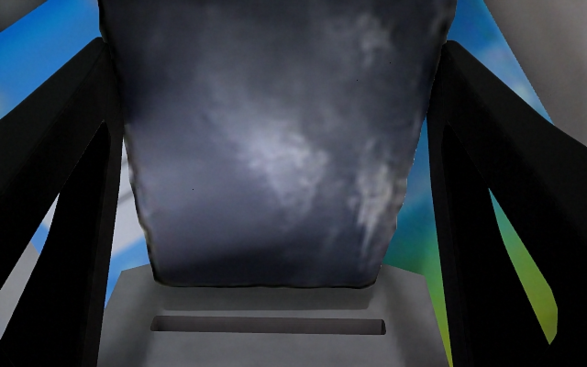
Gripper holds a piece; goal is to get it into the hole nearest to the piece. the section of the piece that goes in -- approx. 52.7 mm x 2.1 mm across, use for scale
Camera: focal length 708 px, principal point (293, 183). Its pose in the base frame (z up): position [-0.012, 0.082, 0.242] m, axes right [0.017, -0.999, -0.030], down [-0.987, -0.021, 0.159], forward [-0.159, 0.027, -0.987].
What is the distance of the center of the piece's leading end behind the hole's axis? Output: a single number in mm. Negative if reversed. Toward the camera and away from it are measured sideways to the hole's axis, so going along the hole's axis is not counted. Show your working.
Leading end at (266, 286), hole at (268, 325)
Gap along the axis ≈ 11.4 mm
Pushed straight in, it lands at (267, 326)
Its miss has a component of 1.1 px toward the viewer
Scale that way ≈ 2.5 px/mm
Offset = 1.1 / 2.5 = 0.4 mm
So: -0.4
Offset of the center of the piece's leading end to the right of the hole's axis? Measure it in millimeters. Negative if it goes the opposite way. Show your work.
Leading end at (266, 286), hole at (268, 325)
Gap along the axis ≈ 11.4 mm
Pushed straight in, it lands at (267, 326)
Its miss has a component of 1.2 px to the left
Scale that way ≈ 4.11 px/mm
Offset = 1.2 / 4.11 = 0.3 mm
So: -0.3
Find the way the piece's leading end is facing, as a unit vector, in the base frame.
[-0.80, 0.04, -0.60]
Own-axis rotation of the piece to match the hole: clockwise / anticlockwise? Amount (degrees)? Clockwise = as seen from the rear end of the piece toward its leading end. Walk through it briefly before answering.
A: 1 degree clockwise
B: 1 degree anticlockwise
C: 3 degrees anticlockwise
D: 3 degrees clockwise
Across its leading end, its midline runs from (159, 286) to (372, 286)
Matched to the hole, that would run from (160, 282) to (372, 291)
So it's rolled about 3° anticlockwise
So: D
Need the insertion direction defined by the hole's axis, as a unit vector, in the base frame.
[-0.96, 0.00, -0.28]
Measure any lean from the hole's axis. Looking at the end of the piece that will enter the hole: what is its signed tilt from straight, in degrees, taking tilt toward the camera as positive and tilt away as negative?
-21°
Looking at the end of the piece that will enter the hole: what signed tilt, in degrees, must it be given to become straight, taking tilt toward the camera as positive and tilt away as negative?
21°
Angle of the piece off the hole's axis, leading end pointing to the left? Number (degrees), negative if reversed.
+1
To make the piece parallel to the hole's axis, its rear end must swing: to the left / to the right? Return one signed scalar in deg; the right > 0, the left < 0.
-1
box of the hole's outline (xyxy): [148, 315, 386, 335]
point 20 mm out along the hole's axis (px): (267, 254)
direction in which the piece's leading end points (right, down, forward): [-0.03, 0.69, 0.72]
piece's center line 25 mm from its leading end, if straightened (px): (265, 191)
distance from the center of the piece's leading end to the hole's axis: 0.5 mm
